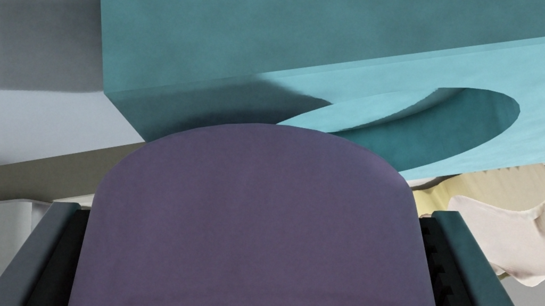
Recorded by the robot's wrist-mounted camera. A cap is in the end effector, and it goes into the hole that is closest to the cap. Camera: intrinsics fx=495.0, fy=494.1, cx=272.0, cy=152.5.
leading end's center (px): [255, 215]
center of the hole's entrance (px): [369, 147]
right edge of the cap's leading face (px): [412, 203]
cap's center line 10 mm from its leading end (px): [254, 268]
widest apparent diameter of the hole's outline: 292 px
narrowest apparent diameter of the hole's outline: 80 px
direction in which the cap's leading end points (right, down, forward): [0.00, -0.82, 0.58]
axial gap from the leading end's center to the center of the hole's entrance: 12 mm
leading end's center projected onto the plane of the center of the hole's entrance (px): [248, 152]
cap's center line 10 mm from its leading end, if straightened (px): [262, 271]

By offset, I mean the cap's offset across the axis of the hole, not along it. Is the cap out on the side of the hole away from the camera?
No

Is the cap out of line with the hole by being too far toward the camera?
Yes

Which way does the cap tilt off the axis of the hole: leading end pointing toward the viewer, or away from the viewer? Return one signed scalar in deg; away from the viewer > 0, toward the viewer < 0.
19.0

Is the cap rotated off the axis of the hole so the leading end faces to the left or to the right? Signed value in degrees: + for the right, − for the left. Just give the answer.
4.7

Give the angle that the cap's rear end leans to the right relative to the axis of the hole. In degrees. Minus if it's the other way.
-4.7
